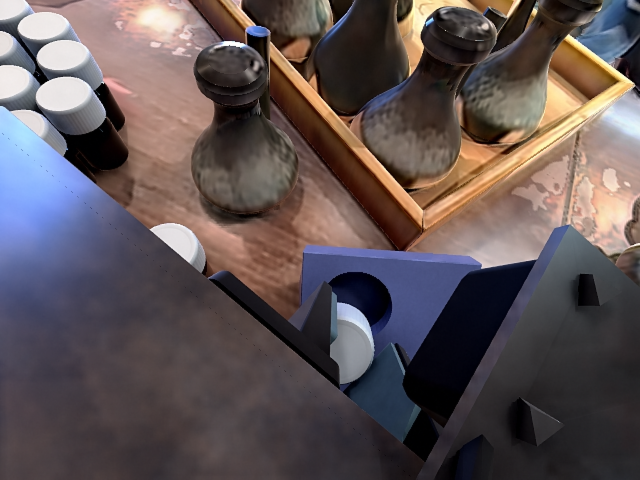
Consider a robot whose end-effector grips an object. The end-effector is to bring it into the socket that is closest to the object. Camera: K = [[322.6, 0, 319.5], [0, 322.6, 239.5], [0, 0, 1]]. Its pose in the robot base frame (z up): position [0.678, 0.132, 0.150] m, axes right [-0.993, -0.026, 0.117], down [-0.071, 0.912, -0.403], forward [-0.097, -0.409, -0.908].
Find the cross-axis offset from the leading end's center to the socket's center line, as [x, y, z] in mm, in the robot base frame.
[-6.1, -7.9, 6.9]

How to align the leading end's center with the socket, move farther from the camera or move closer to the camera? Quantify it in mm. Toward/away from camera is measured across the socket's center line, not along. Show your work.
Leading end at (337, 334), socket at (355, 306)
Gap along the axis ≈ 6.2 mm
Pushed straight in, it lands at (338, 327)
Its miss has a component of 21.2 px farther from the camera
Scale that way ≈ 2.2 px/mm
Offset = 21.2 / 2.2 = 9.6 mm
Final answer: 9.6 mm closer

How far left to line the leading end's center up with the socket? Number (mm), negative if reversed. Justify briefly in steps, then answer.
Leading end at (337, 334), socket at (355, 306)
Gap along the axis ≈ 6.2 mm
Pushed straight in, it lands at (338, 327)
Its miss has a component of 17.3 px left
Scale that way ≈ 2.36 px/mm
Offset = 17.3 / 2.36 = 7.3 mm
Final answer: -7.3

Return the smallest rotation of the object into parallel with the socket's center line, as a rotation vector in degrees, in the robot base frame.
[-5, 1, 0]

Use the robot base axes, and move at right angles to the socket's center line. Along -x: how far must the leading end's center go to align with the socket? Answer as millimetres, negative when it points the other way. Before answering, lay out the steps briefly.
Move right ≈ 7.4 mm, along [-0.98, 0.00, 0.19]
Move farther from the camera ≈ -9.7 mm, along [-0.11, 0.82, -0.57]
x: 7.4 × -0.98 + -9.7 × -0.11 = -6.2 mm
Final answer: 6.2

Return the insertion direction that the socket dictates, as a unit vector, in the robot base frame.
[-0.16, -0.58, -0.80]

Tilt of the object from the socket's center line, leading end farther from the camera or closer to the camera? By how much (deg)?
5 degrees farther
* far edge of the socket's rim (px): (355, 340)
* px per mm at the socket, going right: 2.4
